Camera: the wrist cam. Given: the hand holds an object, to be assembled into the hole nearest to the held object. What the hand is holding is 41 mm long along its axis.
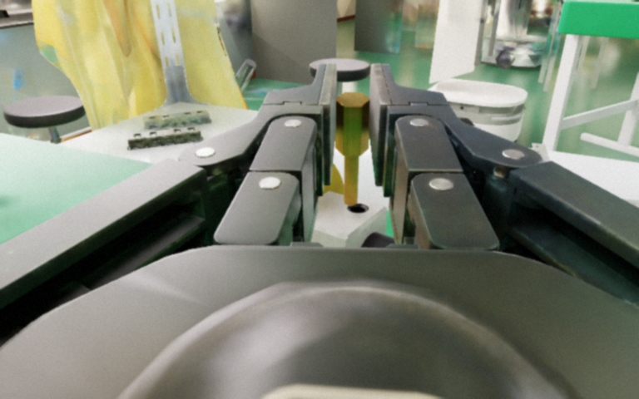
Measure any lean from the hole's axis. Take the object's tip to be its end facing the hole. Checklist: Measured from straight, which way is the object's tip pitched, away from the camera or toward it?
The tip is pitched 10.9° away from the camera.
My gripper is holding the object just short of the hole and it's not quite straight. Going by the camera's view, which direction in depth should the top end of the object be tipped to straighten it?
Away from the camera
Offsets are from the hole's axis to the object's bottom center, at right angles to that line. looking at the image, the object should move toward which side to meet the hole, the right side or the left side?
the right side
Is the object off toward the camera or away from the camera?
toward the camera
